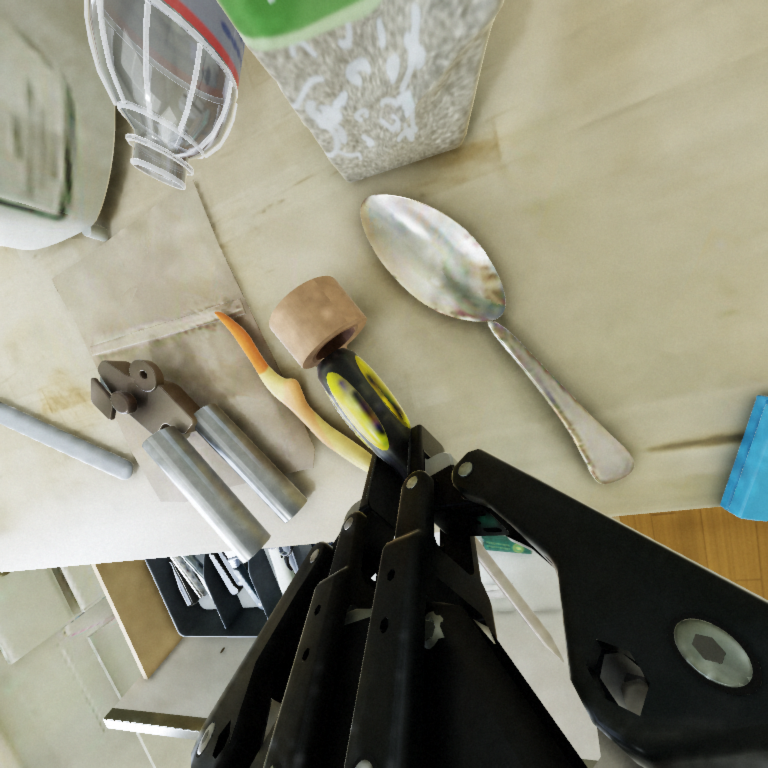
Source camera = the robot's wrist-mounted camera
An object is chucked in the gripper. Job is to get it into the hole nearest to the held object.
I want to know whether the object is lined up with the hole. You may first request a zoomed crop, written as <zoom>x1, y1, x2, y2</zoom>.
<zoom>250, 290, 480, 520</zoom>
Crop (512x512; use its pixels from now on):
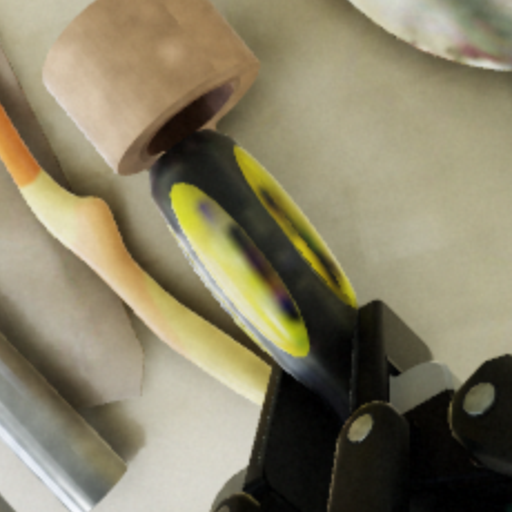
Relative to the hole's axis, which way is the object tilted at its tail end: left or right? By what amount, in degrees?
1 deg left
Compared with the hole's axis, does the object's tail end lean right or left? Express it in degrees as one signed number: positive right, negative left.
-1
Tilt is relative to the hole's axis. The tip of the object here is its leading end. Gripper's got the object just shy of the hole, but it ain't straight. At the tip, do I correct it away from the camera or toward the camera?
Toward
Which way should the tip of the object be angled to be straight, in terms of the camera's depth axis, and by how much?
Toward the camera, 2°
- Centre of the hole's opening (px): [191, 120]
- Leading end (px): [178, 148]
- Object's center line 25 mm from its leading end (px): [242, 232]
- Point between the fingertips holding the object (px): [352, 357]
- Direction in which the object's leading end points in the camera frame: [-0.61, -0.79, 0.02]
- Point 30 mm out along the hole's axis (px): [272, 221]
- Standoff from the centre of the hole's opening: 2.7 mm
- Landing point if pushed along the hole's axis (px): [170, 139]
